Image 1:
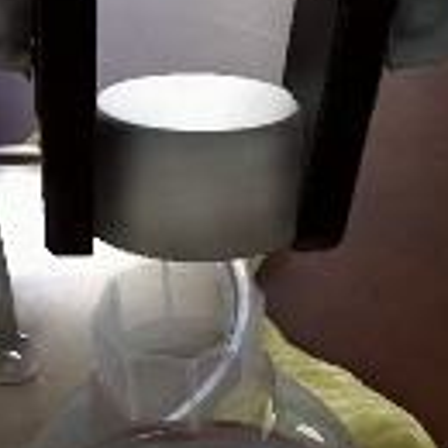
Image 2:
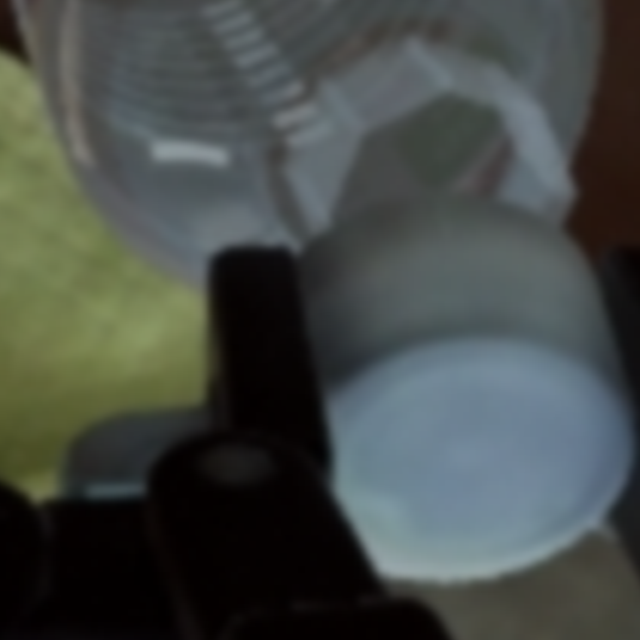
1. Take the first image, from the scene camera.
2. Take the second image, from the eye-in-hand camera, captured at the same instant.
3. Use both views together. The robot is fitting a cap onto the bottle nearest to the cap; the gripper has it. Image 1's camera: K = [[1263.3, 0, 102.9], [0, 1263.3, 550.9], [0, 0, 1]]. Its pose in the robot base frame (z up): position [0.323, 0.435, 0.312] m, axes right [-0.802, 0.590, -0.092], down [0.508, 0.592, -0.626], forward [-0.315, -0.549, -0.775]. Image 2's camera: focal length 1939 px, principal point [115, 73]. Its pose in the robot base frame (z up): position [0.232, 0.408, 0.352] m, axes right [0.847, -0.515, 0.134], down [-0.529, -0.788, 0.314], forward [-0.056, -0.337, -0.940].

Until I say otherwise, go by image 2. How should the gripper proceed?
Swing the cap's tail end 7° right and 16° up in the image, pivoting on its leading end. Move the cap 3.7 mm right and 7.8 mm up in the image. Then push it straight on.
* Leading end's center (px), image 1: [193, 222]
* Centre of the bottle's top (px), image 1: [176, 307]
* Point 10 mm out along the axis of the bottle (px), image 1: [173, 250]
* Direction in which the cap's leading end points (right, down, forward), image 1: [0.00, 0.82, 0.57]
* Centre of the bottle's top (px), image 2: [447, 205]
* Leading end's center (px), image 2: [429, 326]
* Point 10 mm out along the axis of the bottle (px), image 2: [481, 249]
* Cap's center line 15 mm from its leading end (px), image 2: [456, 449]
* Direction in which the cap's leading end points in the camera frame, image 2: [-0.02, -0.56, 0.83]
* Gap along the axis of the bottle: 8.2 mm
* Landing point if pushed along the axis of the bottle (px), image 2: [404, 287]
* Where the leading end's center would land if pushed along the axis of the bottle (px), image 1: [195, 269]
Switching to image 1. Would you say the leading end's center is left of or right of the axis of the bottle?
Right
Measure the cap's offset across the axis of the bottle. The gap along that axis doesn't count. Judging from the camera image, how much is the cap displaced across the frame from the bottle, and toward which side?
2.9 mm toward the right
